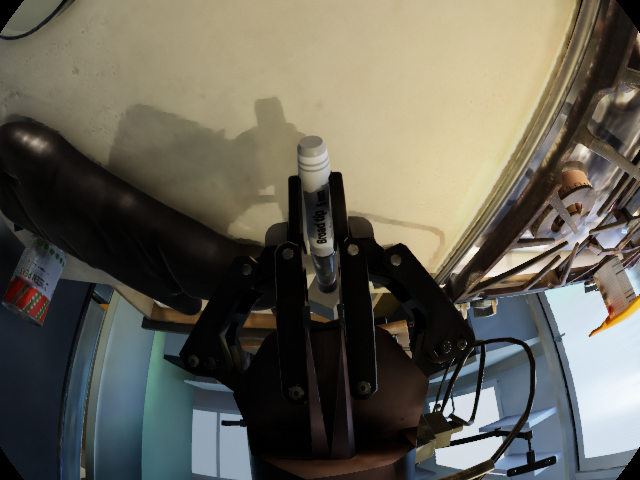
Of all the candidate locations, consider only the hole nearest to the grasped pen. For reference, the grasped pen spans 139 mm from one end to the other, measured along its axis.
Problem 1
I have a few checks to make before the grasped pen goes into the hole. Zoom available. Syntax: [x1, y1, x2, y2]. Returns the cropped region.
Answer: [260, 210, 380, 330]
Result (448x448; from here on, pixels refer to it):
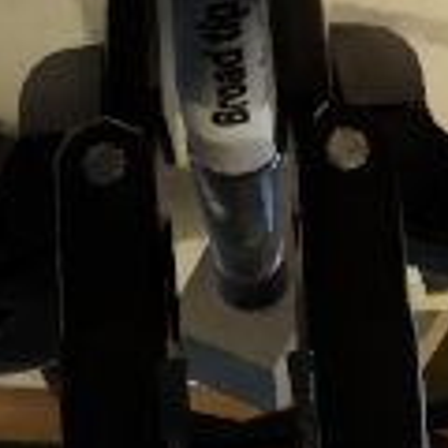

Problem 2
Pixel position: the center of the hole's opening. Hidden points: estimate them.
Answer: (252, 276)

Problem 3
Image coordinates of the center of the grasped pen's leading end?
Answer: (248, 254)

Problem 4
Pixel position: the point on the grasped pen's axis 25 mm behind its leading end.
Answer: (242, 202)

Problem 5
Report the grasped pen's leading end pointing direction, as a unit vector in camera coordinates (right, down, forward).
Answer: [0.07, 0.57, 0.82]

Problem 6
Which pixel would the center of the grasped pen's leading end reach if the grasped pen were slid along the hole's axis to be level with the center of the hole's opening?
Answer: (254, 302)

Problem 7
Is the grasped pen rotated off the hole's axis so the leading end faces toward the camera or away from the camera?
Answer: Away

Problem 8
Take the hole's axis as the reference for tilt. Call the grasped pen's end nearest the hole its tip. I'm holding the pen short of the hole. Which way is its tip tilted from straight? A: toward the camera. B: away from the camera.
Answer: B

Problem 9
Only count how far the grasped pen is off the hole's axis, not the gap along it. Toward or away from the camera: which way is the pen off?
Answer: Toward the camera
